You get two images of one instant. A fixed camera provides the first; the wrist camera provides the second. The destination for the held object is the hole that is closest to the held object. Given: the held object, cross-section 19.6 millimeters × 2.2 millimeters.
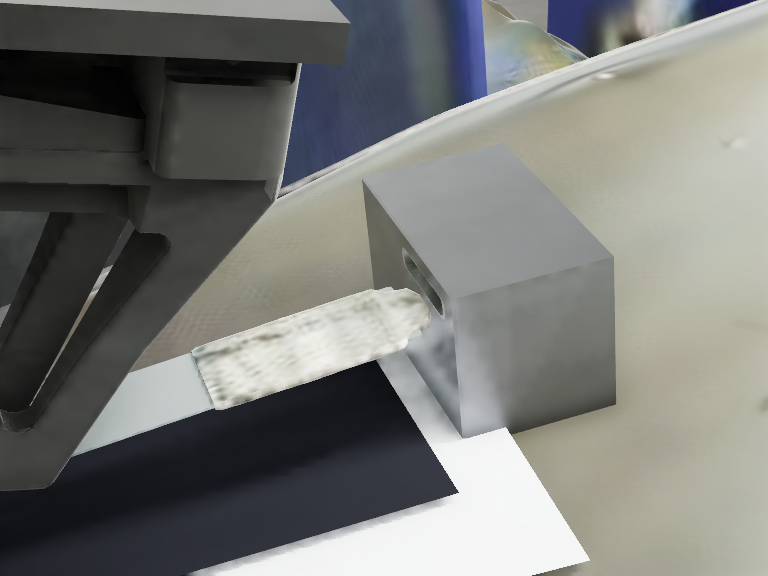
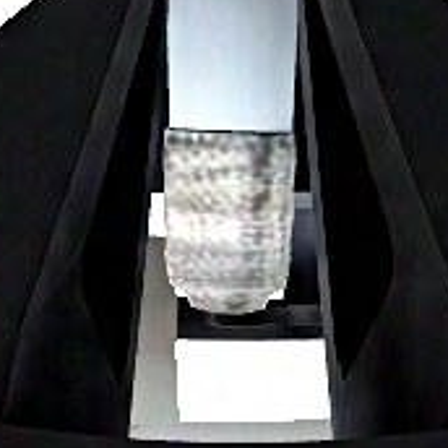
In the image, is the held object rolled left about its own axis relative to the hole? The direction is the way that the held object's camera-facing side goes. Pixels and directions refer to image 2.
Yes

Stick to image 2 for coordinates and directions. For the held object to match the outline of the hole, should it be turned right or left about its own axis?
Right

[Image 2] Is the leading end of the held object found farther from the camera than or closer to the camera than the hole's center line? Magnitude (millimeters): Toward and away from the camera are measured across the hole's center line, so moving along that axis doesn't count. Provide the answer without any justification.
Closer, 0.9 mm

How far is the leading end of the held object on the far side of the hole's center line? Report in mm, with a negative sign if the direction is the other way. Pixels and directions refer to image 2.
-0.9

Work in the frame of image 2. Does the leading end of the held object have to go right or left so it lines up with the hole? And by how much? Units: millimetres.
Right, 8.2 mm

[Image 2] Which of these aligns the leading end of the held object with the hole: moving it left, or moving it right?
Right

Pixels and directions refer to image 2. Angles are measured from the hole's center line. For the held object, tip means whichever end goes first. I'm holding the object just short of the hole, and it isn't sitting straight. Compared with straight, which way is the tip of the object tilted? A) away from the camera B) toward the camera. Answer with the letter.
B

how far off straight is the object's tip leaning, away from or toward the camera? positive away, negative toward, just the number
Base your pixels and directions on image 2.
-4°
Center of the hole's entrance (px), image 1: [422, 282]
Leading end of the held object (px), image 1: [424, 305]
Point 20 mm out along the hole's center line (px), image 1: [324, 308]
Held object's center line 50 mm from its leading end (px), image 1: [170, 391]
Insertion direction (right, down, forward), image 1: [0.94, -0.24, 0.23]
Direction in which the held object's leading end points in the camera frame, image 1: [0.93, -0.31, 0.19]
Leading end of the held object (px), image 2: [227, 309]
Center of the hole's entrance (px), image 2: [276, 315]
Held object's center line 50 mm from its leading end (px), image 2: [229, 97]
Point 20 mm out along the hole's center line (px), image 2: [282, 250]
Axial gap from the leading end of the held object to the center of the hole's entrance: 2.6 mm
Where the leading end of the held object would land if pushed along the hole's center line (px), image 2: [227, 317]
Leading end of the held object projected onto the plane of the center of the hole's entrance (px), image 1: [437, 302]
